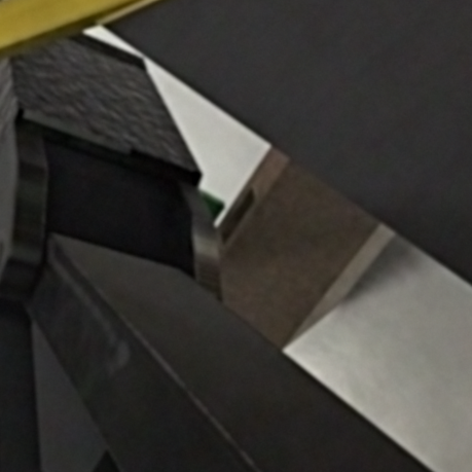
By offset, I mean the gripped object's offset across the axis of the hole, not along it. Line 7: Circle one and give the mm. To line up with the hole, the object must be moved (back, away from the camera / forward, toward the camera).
Forward, toward the camera, 9.4 mm

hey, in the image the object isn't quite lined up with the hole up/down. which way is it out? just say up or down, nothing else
down

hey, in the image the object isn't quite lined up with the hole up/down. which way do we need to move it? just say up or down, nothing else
up

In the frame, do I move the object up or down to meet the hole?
up
